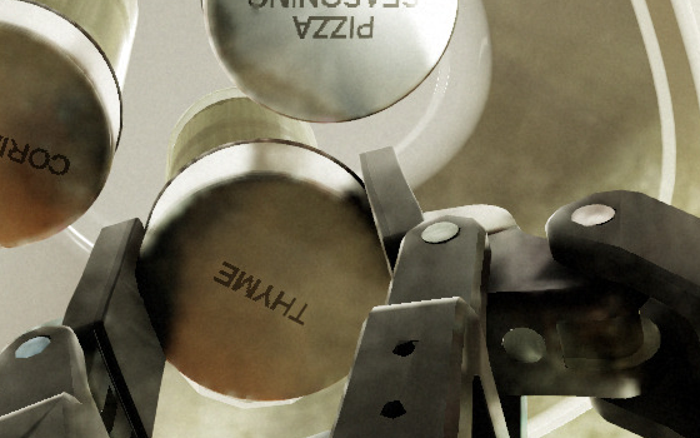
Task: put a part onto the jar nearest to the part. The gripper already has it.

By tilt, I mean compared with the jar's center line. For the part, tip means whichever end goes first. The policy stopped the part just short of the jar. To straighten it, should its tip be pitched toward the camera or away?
Its tip should be pitched toward the camera.
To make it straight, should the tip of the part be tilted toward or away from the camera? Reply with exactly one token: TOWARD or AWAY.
TOWARD
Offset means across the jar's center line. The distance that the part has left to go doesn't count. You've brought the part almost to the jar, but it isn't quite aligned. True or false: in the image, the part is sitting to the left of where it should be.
False
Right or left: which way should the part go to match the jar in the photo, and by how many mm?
Left, 2.8 mm
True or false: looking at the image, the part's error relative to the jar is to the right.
True
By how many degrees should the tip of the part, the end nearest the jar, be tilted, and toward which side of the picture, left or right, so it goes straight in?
5° to the left
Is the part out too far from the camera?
No
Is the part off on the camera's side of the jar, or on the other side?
the camera's side
